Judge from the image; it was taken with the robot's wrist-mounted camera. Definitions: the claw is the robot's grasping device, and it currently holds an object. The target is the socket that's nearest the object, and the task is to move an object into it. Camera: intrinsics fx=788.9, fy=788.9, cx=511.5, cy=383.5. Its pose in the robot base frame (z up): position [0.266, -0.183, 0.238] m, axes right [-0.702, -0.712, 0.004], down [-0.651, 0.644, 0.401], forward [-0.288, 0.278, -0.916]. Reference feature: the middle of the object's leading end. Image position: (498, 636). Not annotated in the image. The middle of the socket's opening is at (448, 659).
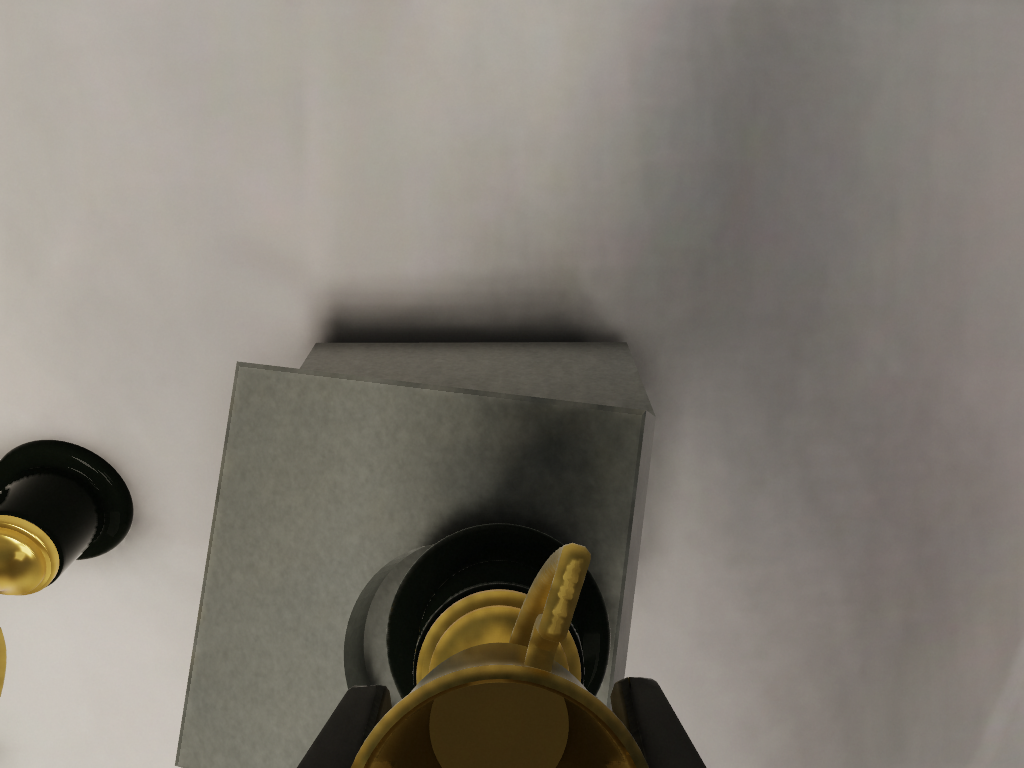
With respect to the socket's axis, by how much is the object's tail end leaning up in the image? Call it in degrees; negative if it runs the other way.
+1
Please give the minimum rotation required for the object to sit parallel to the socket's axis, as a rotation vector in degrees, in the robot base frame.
[-10, 8, 8]
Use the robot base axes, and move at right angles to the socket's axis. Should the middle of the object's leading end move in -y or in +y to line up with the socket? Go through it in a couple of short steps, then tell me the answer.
Move right ≈ -13.7 mm, along [-0.59, -0.77, 0.22]
Move down in the image ≈ 7.4 mm, along [-0.62, 0.62, 0.49]
y: -13.7 × -0.77 + 7.4 × 0.62 = 15.1 mm
Answer: +y
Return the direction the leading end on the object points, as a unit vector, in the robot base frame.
[-0.35, 0.36, -0.86]
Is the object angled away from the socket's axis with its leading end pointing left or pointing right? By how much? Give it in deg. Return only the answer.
left, 15°
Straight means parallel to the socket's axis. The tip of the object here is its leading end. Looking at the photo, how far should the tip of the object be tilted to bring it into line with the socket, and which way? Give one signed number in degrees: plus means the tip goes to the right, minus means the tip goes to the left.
15°
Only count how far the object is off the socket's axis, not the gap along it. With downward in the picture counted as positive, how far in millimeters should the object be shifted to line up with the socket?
+7.4 mm
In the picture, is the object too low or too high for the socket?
It's too high in the picture.
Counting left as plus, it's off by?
-13.7 mm
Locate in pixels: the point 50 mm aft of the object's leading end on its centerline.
(499, 702)
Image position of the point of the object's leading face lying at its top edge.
(498, 523)
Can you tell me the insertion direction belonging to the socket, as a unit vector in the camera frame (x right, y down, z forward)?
[0.25, 0.09, 0.96]
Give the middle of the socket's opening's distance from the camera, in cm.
19.1 cm
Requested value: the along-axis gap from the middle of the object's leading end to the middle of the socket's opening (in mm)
7.0 mm
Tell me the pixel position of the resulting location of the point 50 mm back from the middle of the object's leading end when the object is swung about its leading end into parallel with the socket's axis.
(413, 706)
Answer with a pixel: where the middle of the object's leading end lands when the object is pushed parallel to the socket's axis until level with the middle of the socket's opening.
(506, 629)
